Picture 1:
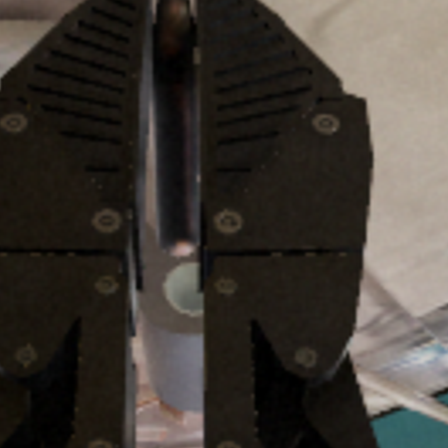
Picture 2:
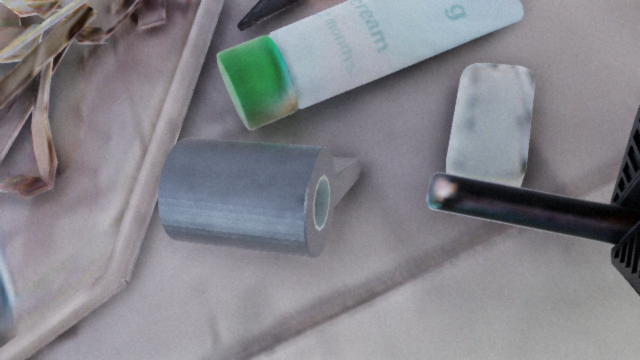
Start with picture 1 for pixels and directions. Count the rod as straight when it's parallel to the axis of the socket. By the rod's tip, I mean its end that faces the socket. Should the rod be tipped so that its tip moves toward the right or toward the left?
Its tip should move toward the right.

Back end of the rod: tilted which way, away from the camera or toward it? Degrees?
Away from the camera, 11°

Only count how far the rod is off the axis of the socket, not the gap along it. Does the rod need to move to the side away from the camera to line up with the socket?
Yes

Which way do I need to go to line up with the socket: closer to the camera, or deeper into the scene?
Deeper into the scene.

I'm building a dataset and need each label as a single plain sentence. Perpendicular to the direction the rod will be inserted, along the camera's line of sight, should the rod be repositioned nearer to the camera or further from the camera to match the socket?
It should be repositioned further from the camera.

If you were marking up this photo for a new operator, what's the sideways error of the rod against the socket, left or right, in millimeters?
Left, 3.5 mm

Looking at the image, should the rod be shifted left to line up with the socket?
No
